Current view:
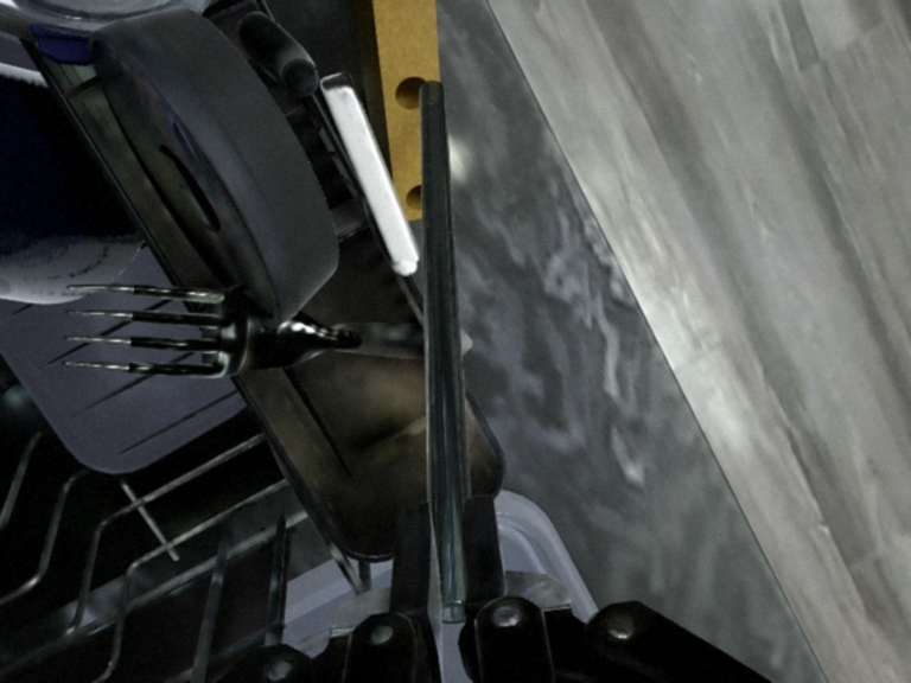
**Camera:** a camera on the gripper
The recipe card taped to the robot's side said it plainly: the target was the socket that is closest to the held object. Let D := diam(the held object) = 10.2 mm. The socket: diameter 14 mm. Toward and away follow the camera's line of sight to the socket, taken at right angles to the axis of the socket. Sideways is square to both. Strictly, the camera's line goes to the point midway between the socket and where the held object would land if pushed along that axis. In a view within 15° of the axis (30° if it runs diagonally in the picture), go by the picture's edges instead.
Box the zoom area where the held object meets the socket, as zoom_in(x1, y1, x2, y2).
zoom_in(370, 40, 490, 160)
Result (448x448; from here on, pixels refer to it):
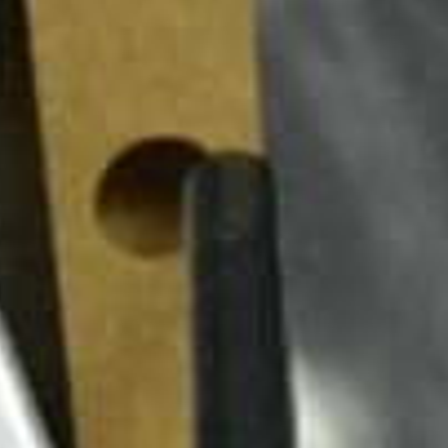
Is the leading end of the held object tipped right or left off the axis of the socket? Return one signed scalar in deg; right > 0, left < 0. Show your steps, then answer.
Leading end at (233, 193)
30 mm back along its center line: (240, 354)
If it were straight, that would be at (318, 351)
The difference has a component of 70.4 px left
At about 10.37 px/mm, that's 70.4 / 10.37 = 6.8 mm
Its tail end leans asin(6.8 / 30) = 13° that way, so its leading end points right
So: 13
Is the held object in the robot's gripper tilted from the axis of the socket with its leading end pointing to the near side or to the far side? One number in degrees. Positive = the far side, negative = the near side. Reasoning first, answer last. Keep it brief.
Leading end at (233, 193)
30 mm back along its center line: (240, 354)
If it were straight, that would be at (318, 351)
The difference has a component of 28.9 px to the near side
At about 8.49 px/mm, that's 28.9 / 8.49 = 3.4 mm
Its tail end leans asin(3.4 / 30) = 7° that way, so its leading end points to the far side
So: 7
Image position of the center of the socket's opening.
(159, 198)
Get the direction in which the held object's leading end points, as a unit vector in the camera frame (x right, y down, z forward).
[-0.04, -0.73, 0.68]
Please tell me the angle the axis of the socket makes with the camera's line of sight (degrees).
33
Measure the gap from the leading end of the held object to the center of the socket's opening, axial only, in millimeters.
2.6
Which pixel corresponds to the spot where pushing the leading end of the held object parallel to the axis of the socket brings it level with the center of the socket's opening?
(226, 181)
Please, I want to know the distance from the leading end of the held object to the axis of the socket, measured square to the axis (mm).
7.4
